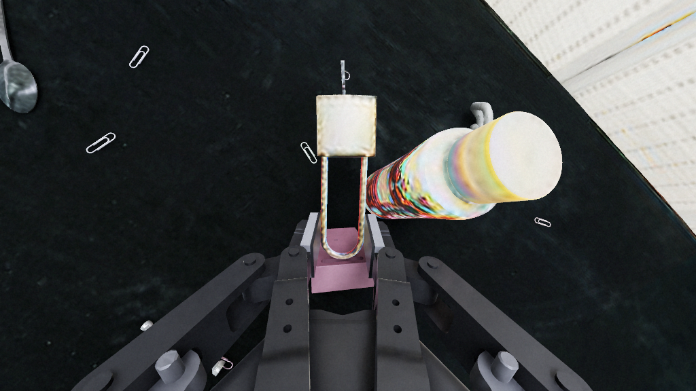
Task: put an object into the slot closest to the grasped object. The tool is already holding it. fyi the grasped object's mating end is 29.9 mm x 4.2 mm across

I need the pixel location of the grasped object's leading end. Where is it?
(342, 258)
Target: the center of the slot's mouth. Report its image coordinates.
(342, 259)
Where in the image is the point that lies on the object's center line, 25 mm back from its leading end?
(342, 224)
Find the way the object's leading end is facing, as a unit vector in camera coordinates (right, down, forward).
[0.00, 0.99, 0.14]
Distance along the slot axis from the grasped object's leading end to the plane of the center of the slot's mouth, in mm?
3 mm
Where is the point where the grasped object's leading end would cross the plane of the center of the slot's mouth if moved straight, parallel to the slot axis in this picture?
(342, 263)
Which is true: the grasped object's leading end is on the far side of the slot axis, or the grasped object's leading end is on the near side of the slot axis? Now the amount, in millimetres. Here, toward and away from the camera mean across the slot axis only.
5 mm to the near side
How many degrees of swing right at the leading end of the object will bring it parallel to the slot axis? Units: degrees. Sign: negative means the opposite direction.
0
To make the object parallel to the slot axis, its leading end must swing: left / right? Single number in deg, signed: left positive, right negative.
0
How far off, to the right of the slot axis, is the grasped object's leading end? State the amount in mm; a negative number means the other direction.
0
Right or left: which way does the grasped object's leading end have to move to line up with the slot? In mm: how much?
0 mm
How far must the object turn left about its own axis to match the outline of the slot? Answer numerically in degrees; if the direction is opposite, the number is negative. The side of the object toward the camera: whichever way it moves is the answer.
-10
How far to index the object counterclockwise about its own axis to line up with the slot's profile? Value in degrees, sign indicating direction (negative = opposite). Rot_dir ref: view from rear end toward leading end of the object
10
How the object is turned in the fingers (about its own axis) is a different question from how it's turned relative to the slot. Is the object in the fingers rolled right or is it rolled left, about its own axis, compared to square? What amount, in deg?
2° left
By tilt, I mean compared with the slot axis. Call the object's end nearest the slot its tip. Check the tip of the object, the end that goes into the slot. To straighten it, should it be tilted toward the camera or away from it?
Away from it
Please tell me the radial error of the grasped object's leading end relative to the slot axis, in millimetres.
5
